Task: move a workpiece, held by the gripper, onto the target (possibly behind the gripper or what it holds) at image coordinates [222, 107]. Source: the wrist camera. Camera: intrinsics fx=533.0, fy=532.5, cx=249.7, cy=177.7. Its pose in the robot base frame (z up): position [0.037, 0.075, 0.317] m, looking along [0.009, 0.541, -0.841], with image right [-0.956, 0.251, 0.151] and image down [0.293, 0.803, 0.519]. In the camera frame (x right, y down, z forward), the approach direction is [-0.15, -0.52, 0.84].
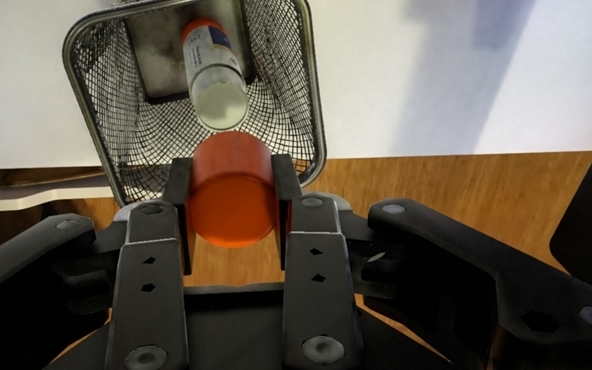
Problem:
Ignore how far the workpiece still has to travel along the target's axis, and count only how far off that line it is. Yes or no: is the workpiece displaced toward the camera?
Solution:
Yes
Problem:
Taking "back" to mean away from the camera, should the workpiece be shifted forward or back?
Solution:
back
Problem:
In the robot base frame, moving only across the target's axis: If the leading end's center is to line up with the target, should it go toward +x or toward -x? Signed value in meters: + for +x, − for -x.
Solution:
-0.0014
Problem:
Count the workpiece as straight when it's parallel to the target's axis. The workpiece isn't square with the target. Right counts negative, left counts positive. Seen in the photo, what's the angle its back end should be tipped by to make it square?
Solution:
-6°
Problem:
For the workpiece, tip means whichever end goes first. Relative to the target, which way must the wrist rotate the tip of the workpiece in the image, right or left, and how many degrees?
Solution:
Left, 6 degrees
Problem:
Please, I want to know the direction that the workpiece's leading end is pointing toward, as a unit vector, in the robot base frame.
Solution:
[-0.10, 0.02, -0.99]
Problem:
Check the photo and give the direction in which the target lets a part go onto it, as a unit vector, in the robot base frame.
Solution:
[0.00, 0.00, -1.00]
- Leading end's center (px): x=232, y=167
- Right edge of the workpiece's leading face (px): x=273, y=159
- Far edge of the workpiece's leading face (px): x=241, y=201
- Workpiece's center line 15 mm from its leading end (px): x=233, y=193
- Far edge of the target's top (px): x=228, y=131
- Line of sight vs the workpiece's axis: 31 degrees
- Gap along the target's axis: 0.0649 m
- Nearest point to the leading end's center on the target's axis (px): x=243, y=186
